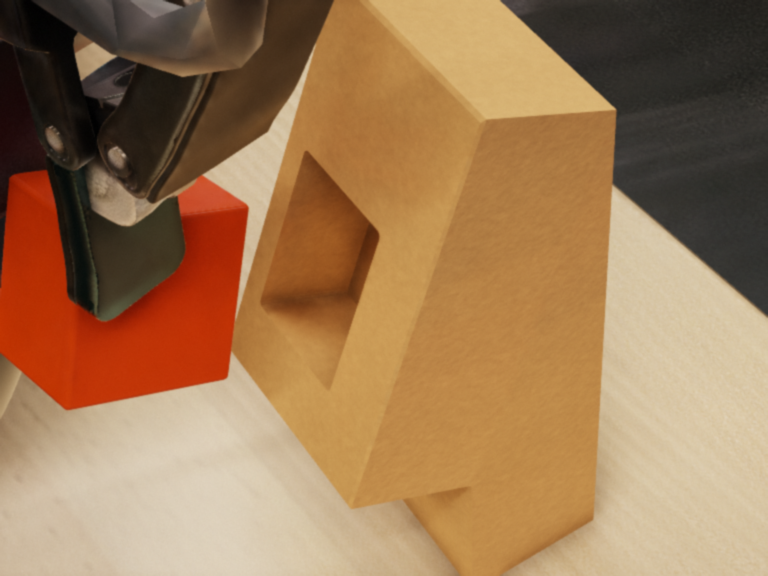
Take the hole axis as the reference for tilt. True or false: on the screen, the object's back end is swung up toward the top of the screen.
False
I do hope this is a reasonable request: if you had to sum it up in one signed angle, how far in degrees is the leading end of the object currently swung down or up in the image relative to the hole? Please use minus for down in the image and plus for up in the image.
+2.2°
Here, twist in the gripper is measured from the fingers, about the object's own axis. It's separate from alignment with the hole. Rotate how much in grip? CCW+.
-7.3°
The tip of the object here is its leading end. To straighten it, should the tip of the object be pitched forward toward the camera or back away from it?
The tip should be pitched forward toward the camera.
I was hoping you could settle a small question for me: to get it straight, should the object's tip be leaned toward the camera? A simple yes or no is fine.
Yes
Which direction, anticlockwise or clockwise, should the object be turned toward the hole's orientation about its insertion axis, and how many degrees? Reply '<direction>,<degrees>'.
clockwise,12.7
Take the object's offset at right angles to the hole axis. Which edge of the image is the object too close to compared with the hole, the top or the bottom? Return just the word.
top
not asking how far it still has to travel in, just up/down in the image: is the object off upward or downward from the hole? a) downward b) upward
b
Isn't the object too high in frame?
Yes
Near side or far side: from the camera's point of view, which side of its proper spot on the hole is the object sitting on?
Far side
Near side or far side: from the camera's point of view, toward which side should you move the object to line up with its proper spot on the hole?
Near side
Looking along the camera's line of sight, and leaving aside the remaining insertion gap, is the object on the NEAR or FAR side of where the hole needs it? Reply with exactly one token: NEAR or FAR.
FAR
